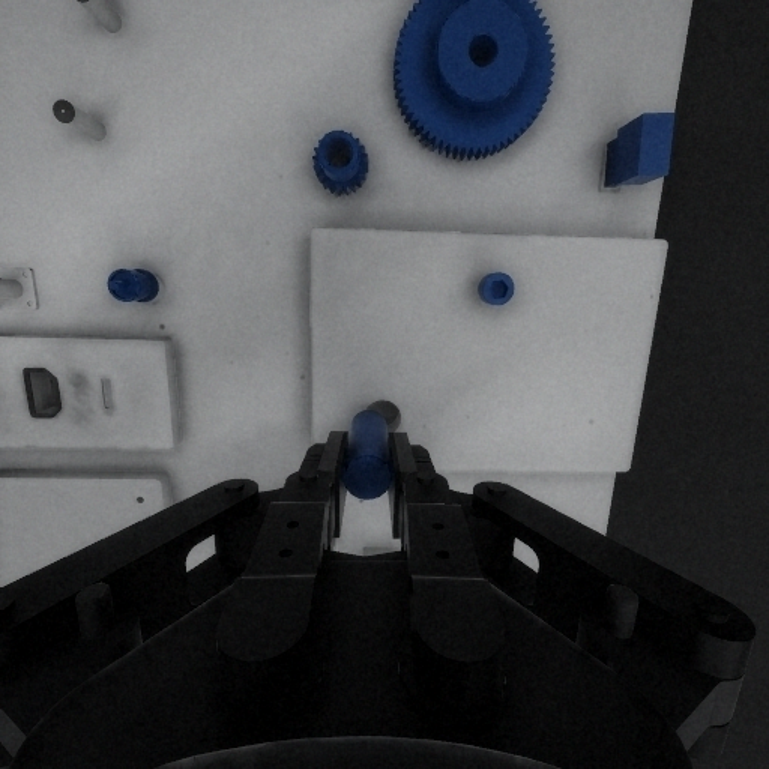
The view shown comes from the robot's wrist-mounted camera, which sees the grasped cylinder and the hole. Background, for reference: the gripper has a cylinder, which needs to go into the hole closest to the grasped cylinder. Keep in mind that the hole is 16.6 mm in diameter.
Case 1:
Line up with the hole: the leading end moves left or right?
Right
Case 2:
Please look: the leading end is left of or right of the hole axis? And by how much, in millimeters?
6 mm left
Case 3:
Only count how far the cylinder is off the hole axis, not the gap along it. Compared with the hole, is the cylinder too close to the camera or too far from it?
Too far
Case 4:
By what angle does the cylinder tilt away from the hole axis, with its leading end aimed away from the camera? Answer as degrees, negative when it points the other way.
-1.0
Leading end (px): (368, 426)
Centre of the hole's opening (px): (382, 418)
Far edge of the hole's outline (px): (383, 436)
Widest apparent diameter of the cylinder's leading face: 36 px
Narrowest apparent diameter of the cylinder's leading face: 34 px
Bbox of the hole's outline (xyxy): [363, 400, 400, 435]
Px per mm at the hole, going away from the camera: 2.1
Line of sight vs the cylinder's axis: 19.6°
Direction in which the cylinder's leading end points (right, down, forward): [-0.03, -0.24, 0.97]
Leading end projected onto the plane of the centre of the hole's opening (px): (368, 424)
